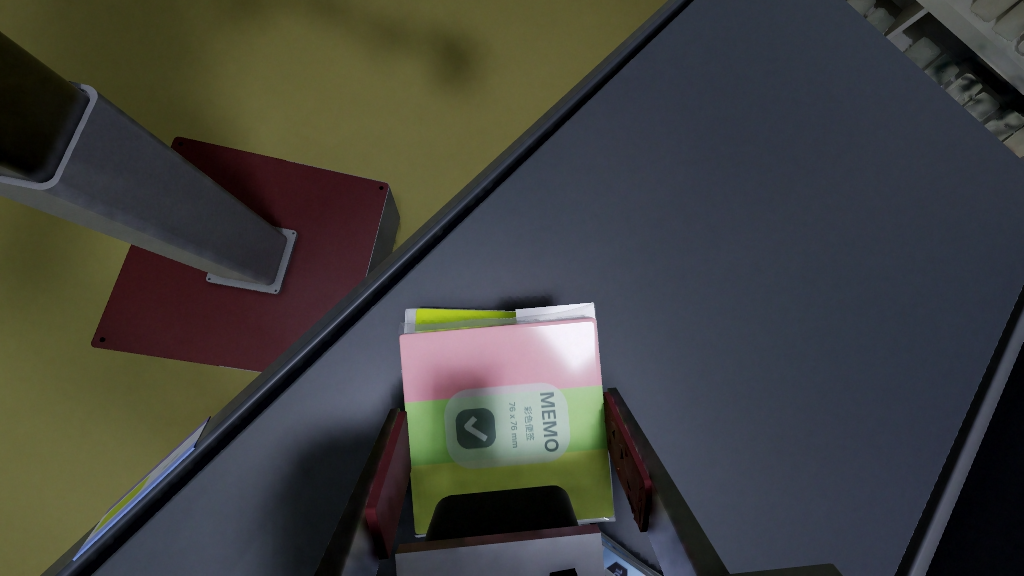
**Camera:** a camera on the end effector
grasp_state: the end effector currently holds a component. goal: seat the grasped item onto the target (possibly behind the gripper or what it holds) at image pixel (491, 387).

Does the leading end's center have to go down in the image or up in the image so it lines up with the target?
up
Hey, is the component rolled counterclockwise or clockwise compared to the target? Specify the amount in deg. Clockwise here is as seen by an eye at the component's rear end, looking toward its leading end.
6° counterclockwise
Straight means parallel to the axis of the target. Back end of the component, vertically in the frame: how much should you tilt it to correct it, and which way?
10°, up
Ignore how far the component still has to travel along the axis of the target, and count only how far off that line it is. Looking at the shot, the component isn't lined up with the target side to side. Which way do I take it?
Left
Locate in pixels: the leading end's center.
[508, 418]
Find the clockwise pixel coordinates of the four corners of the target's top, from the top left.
[414, 307], [566, 312], [569, 469], [403, 475]
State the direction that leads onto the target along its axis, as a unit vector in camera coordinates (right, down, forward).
[-0.16, 0.19, 0.97]
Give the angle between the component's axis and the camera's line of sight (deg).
18
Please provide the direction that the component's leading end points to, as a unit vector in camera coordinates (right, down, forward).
[0.00, 0.02, 1.00]
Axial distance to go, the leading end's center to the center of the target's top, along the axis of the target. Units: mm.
Can't tell exactly when looking along the axis: probably 20 to 40 mm. A look from the side would settle it.
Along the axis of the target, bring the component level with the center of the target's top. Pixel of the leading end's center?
[498, 409]
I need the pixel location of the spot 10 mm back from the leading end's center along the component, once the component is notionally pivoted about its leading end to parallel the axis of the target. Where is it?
[512, 422]
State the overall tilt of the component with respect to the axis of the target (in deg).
14
